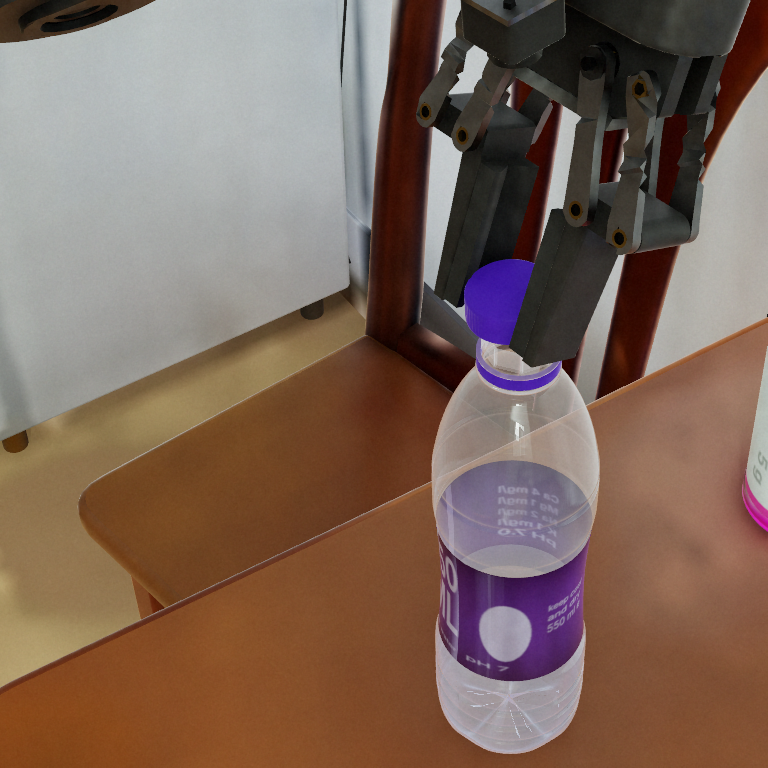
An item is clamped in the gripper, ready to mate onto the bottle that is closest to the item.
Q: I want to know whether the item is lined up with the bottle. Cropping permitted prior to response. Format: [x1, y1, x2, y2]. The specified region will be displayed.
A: [430, 260, 580, 410]
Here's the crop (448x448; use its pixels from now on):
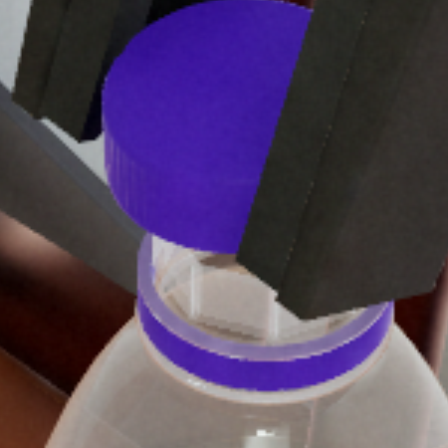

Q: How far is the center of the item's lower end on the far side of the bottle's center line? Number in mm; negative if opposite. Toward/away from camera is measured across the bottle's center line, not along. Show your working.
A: Lower end at [242, 156], bottle at [267, 212]
Gap along the axis ≈ 8.2 mm
Pushed straight on, it lands at [241, 208]
Its miss has a component of 3.9 px to the far side
Scale that way ≈ 5.56 px/mm
Offset = 3.9 / 5.56 = 0.7 mm
Answer: +0.7

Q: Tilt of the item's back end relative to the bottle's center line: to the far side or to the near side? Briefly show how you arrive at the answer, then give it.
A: Lower end at [242, 156]
10 mm back along its center line: [236, 96]
If it were straight, that would be at [244, 92]
The difference has a component of 3.3 px to the near side
At about 5.53 px/mm, that's 3.3 / 5.53 = 0.6 mm
Its back end leans asin(0.6 / 10) = 3° that way, so its lower end points to the far side
Answer: Near side

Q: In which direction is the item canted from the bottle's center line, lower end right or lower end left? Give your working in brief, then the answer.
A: Lower end at [242, 156]
10 mm back along its center line: [236, 96]
If it were straight, that would be at [244, 92]
The difference has a component of 7.4 px left
At about 8.54 px/mm, that's 7.4 / 8.54 = 0.9 mm
Its back end leans asin(0.9 / 10) = 5° that way, so its lower end points right
Answer: Right

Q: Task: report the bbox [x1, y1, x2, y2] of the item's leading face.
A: [105, 62, 380, 255]

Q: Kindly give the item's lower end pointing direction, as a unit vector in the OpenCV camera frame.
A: [0.13, 0.68, 0.72]

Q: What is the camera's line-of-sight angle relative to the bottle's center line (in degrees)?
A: 48°

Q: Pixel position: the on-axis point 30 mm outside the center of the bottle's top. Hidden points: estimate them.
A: [273, 19]
